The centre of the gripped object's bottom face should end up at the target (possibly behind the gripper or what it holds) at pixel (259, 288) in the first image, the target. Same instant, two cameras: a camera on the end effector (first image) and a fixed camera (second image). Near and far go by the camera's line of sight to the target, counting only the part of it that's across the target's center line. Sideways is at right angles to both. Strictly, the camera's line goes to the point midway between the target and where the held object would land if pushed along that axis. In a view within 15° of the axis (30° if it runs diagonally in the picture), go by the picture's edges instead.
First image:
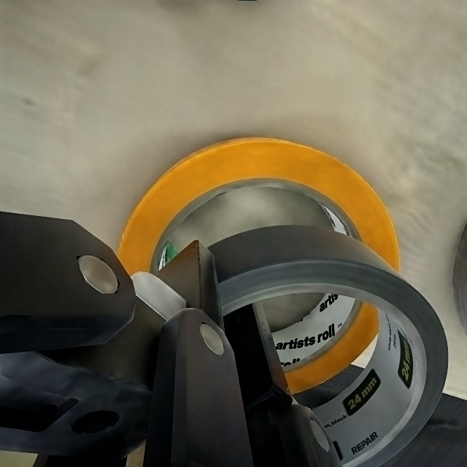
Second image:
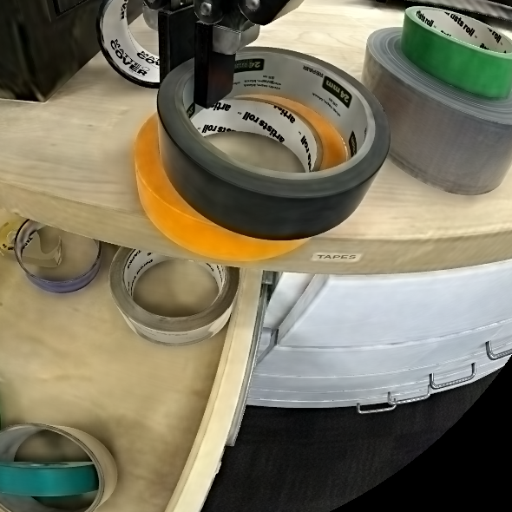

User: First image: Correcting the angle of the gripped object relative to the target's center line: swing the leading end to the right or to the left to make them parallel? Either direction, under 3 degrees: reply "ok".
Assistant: ok
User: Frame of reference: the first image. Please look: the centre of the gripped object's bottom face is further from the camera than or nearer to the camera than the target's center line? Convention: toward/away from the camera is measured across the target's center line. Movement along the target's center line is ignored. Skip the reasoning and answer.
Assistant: further
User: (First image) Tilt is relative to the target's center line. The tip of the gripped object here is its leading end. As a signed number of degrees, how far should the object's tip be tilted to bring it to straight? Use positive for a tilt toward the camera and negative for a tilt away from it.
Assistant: -5°
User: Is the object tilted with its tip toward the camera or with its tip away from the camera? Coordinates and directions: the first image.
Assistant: It's tilted 5° with its tip toward the camera.
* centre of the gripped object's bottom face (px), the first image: [277, 344]
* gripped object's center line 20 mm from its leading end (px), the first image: [291, 389]
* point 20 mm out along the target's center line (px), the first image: [267, 318]
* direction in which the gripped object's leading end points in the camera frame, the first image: [-0.08, -0.38, 0.92]
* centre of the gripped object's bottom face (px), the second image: [268, 145]
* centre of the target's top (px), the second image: [241, 139]
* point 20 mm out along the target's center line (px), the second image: [244, 104]
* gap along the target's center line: 9 mm
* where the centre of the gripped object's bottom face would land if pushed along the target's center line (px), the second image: [265, 161]
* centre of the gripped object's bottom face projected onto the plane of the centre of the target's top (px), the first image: [273, 329]
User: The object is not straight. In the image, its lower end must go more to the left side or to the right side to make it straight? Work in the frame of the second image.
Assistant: right
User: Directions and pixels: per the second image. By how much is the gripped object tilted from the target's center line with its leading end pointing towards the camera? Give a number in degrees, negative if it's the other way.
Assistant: -3
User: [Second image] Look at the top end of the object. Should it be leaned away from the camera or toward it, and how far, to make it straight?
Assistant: Away from the camera, 3 degrees
